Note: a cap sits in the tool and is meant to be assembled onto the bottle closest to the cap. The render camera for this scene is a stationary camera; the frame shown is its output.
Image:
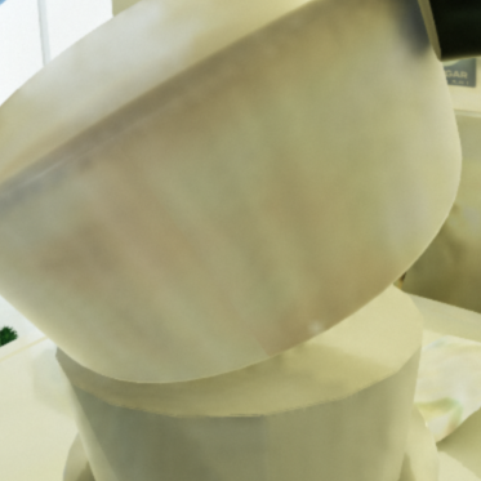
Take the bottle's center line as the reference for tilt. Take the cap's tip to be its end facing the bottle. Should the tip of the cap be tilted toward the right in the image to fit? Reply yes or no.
no

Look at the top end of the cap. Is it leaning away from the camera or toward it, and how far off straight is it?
Toward the camera, 25 degrees
